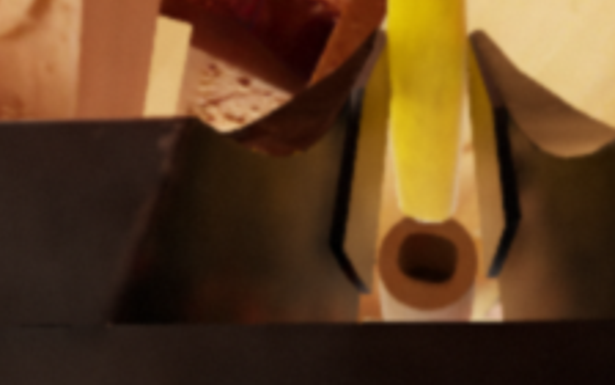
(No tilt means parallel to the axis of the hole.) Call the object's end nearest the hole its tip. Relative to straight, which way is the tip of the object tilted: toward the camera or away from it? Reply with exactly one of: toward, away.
away
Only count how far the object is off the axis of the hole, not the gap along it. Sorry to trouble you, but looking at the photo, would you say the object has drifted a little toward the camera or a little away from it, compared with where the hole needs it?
away
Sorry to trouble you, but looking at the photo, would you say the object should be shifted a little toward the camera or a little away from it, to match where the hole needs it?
toward
